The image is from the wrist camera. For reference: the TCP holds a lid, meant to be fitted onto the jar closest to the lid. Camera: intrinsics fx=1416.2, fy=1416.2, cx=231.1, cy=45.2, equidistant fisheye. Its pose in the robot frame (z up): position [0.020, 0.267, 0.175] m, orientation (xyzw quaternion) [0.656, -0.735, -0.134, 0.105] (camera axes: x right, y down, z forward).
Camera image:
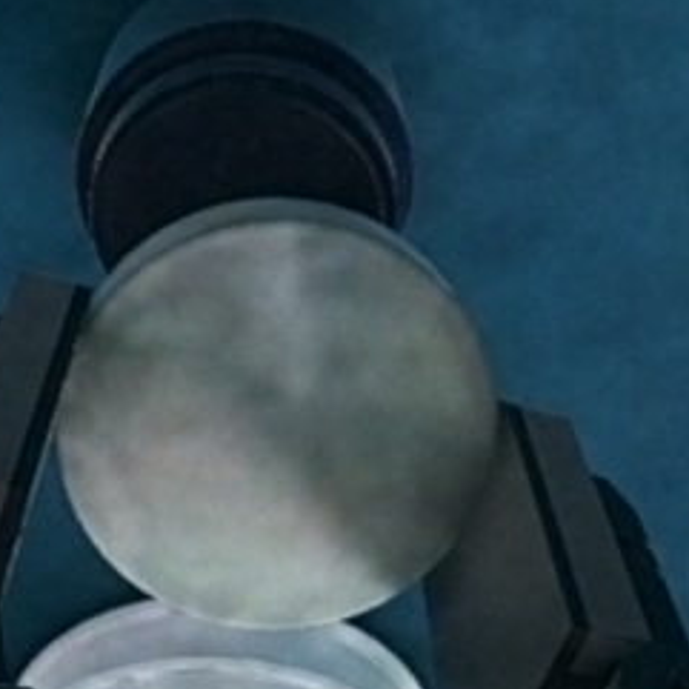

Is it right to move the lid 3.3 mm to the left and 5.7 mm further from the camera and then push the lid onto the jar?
No. That move goes the wrong way. Swing the lid's back end 2° to the left and 15° further from the camera, pivoting on its leading end. Move the lid 3.3 mm to the left and 5.7 mm nearer to the camera. Then push it straight on.

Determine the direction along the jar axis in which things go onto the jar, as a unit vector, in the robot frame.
[0.00, 0.00, -1.00]

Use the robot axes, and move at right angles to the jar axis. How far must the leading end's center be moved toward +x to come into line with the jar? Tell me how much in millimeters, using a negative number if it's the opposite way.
6.1

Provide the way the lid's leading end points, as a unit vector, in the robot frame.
[-0.25, 0.07, -0.97]

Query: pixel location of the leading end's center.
(273, 399)

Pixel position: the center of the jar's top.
(243, 225)

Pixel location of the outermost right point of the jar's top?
(398, 225)

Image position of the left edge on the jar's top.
(87, 223)

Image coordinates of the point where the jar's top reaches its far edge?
(242, 357)

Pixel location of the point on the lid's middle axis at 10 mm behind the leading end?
(278, 436)

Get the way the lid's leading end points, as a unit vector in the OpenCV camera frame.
[-0.02, -0.09, 1.00]

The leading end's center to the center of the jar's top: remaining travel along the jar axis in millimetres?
26.0 mm

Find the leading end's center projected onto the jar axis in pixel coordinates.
(239, 349)

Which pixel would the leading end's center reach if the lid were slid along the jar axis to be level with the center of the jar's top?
(272, 270)
